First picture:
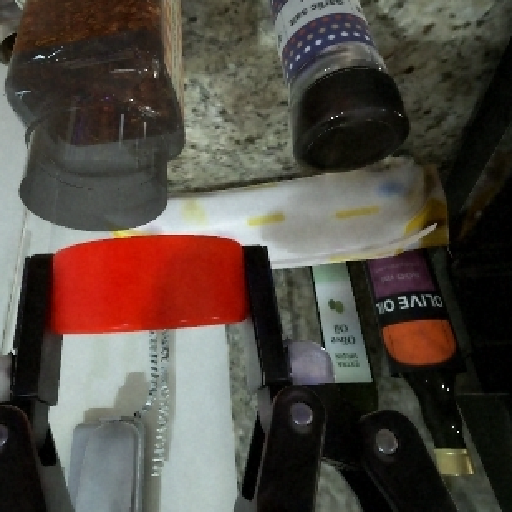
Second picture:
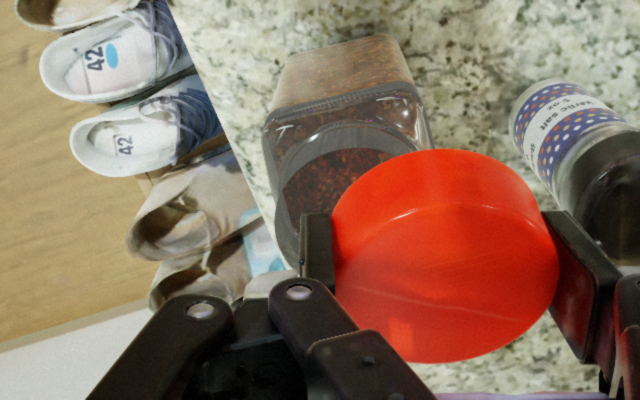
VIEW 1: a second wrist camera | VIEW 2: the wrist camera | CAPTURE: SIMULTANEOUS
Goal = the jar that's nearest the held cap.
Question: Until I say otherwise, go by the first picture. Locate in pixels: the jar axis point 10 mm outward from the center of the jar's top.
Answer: (93, 227)
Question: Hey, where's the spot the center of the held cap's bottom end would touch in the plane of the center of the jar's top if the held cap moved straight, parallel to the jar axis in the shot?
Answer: (150, 188)
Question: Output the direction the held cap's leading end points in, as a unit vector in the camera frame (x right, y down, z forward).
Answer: [-0.05, -0.96, 0.28]
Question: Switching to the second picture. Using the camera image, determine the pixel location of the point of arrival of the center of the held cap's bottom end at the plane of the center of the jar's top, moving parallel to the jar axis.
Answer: (420, 199)
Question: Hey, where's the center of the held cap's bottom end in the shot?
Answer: (430, 234)
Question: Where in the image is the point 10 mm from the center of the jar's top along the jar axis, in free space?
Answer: (357, 241)
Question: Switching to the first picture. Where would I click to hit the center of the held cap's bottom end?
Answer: (149, 251)
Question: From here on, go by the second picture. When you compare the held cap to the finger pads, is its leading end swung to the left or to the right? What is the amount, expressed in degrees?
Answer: 0 deg
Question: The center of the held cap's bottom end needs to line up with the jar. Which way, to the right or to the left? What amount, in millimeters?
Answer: left, 20 mm
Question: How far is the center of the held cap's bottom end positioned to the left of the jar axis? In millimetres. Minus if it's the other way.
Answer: -20
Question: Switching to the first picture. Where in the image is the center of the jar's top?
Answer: (95, 201)
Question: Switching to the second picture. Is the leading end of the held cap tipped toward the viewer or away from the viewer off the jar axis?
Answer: toward
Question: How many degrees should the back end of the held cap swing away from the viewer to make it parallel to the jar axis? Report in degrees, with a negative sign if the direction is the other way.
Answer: -14
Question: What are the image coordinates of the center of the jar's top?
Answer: (356, 225)
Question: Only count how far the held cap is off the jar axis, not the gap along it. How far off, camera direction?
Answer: 5 mm too close to the camera.
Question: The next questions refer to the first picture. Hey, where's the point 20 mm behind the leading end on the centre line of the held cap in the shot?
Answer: (151, 320)
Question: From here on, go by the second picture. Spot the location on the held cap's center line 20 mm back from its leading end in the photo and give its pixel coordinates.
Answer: (443, 289)
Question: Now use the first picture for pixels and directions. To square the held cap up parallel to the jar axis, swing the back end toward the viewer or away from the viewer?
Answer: toward
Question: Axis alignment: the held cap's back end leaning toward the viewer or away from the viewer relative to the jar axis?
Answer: away
